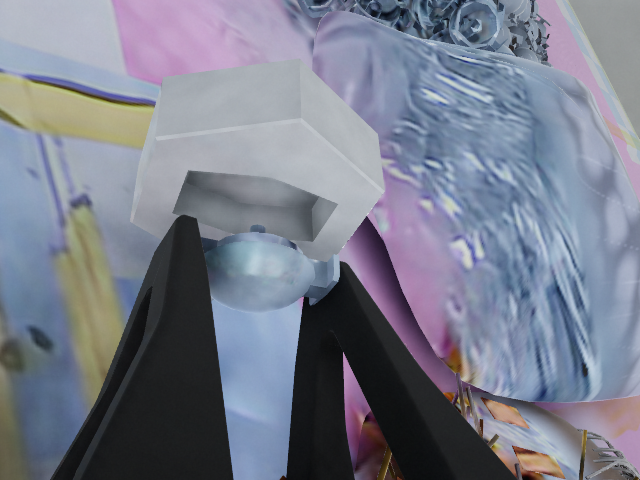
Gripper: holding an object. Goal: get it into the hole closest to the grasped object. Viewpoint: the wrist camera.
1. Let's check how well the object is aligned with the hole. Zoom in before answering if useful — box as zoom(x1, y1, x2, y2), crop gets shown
zoom(140, 70, 450, 380)
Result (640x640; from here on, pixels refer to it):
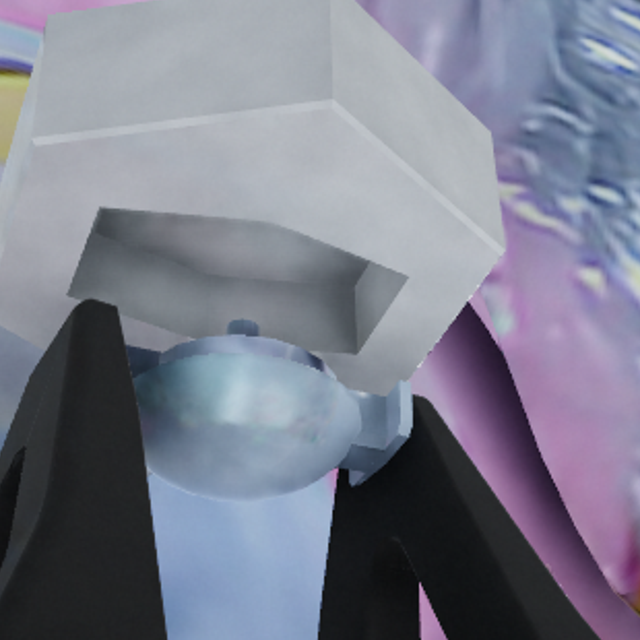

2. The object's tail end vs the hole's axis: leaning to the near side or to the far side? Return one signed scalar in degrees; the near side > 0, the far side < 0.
-3

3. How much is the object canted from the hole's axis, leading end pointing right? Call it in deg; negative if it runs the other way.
1

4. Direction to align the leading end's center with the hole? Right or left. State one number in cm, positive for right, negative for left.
-0.1

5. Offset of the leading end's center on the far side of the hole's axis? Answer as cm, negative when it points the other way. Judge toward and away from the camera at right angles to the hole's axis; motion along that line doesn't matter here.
-0.2

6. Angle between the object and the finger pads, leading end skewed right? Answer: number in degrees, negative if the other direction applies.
1
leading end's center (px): (242, 328)
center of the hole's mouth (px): (237, 286)
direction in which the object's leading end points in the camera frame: [-0.01, -0.84, 0.54]
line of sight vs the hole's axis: 52 degrees
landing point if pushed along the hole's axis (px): (243, 277)
